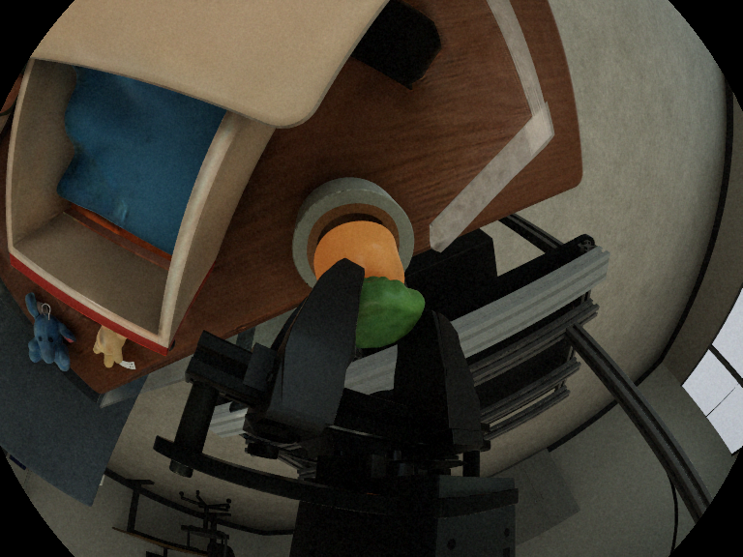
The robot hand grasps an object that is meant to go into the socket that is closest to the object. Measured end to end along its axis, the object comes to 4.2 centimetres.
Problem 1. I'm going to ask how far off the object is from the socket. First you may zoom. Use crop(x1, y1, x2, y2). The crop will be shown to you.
crop(190, 140, 450, 400)
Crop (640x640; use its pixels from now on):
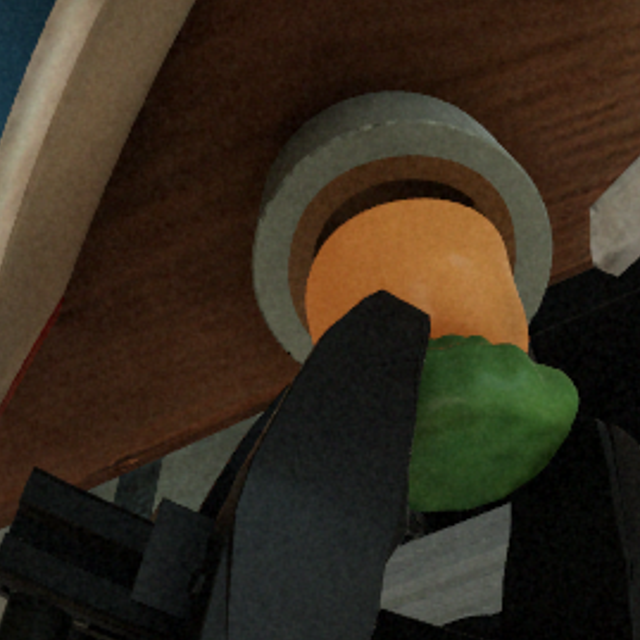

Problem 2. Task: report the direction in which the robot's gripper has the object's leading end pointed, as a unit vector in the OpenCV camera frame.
[-0.23, -0.62, 0.75]

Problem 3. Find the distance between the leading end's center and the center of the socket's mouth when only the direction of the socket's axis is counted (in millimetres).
24

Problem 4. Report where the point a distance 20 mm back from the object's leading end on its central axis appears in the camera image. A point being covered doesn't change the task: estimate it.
(434, 361)

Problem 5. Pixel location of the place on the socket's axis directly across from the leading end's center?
(423, 325)

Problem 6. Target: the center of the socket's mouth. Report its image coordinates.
(406, 270)

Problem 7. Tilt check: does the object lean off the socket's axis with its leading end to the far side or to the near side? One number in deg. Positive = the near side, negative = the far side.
+8.5

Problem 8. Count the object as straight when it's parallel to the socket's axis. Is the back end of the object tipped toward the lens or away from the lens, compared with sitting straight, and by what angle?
Away from the lens, 8.5°

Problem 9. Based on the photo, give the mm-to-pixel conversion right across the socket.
4.6

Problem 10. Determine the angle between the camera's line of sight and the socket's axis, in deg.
26.5

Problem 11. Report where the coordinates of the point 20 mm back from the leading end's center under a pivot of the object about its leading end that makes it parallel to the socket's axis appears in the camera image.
(427, 347)

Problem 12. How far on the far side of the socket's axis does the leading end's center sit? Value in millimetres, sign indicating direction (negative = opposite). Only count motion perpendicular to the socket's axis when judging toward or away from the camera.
-8

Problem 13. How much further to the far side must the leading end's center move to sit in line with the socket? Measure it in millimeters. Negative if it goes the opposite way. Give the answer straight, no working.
+8

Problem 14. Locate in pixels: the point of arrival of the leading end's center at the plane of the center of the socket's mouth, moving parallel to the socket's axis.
(394, 239)

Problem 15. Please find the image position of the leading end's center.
(409, 290)
